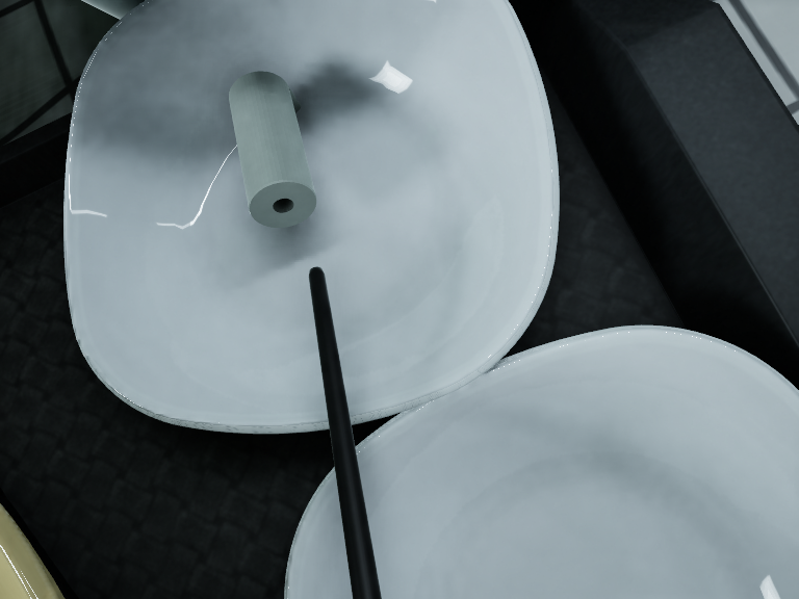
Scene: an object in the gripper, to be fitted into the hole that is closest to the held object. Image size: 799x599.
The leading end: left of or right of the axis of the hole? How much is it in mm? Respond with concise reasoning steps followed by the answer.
Leading end at [315, 268], hole at [283, 205]
Gap along the axis ≈ 20.7 mm
Pushed straight in, it lands at [300, 202]
Its miss has a component of 17.1 px right
Scale that way ≈ 4.12 px/mm
Offset = 17.1 / 4.12 = 4.2 mm
=> right, 4.2 mm

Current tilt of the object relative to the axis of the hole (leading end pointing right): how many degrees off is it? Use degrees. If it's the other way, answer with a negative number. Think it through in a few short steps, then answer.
Leading end at [315, 268]
50 mm back along its center line: [348, 480]
If it were straight, that would be at [363, 472]
The difference has a component of 15.7 px left
At about 5.18 px/mm, that's 15.7 / 5.18 = 3.0 mm
Its tail end leans asin(3.0 / 50) = 3° that way, so its leading end points right
=> 3

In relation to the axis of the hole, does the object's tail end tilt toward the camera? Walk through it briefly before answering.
If it were straight, the object would be seen about 54° from end-on
It's seen about 57° from end-on
Its tail end leans 57 - 54 = 3° away from the camera, so its leading end points toward the camera
=> no

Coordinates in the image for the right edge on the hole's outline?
[293, 203]

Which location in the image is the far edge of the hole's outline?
[285, 212]

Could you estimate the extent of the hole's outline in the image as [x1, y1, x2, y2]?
[272, 198, 293, 212]

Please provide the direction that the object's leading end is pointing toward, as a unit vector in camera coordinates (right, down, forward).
[-0.19, -0.85, 0.50]

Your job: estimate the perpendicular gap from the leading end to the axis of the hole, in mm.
4.2 mm
